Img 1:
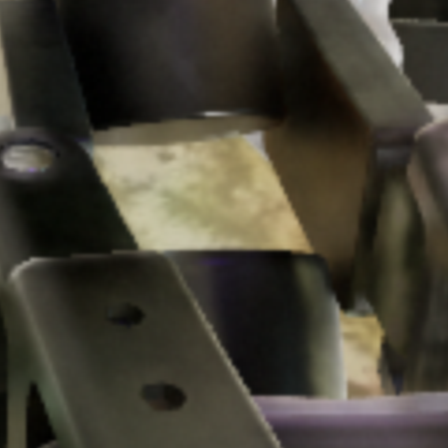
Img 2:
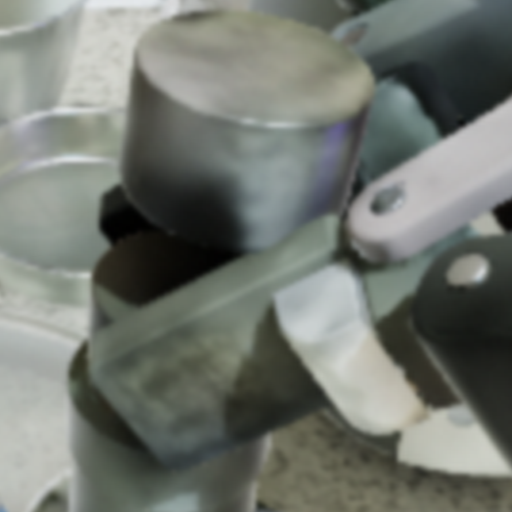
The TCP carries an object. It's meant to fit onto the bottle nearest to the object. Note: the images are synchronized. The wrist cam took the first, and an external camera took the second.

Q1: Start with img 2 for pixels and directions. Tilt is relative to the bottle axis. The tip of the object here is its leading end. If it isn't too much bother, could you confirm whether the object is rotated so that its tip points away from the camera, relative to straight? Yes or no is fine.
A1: No
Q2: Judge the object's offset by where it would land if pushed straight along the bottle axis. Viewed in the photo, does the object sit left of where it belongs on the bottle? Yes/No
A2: No
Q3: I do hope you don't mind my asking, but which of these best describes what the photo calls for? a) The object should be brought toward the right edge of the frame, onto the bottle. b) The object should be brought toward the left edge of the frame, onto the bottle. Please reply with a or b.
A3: b
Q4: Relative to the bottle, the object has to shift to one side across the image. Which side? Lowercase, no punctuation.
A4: left
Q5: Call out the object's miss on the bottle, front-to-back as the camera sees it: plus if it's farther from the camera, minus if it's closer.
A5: +1.5 mm
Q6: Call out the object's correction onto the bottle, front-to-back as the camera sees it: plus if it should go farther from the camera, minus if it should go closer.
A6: -1.5 mm
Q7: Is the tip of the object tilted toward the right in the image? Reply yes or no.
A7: no
